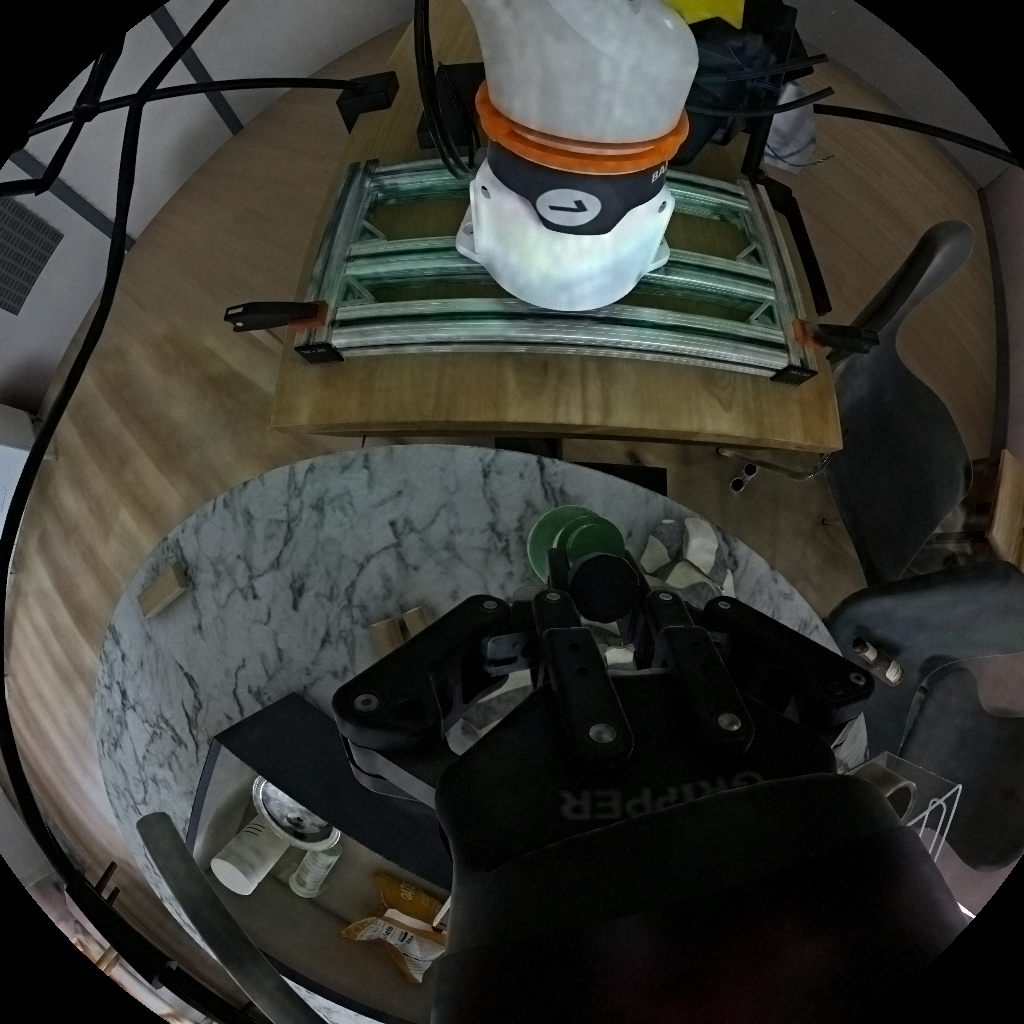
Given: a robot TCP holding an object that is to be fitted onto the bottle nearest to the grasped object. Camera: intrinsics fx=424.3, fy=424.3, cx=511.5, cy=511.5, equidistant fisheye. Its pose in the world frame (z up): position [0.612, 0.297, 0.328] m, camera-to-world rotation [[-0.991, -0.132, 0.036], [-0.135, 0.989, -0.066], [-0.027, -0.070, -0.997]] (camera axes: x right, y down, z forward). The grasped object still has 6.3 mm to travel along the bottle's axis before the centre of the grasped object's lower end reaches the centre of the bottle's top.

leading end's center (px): (597, 584)
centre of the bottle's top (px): (598, 551)
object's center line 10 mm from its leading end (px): (602, 588)
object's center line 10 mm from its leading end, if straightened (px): (602, 587)
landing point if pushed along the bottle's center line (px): (594, 583)
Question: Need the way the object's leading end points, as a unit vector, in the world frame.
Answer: [0.01, -0.02, -1.00]
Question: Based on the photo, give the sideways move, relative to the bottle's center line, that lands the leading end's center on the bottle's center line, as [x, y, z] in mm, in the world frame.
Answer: [0.0, -11.4, 0.0]
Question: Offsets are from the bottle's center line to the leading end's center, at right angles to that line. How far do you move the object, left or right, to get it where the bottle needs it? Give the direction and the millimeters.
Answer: 1.5 mm right
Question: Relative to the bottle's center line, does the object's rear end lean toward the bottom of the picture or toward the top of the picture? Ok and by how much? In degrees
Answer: 1° down
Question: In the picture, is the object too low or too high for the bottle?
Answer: It's too low in the picture.
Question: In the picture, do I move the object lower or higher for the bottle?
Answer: Move it higher in the picture.
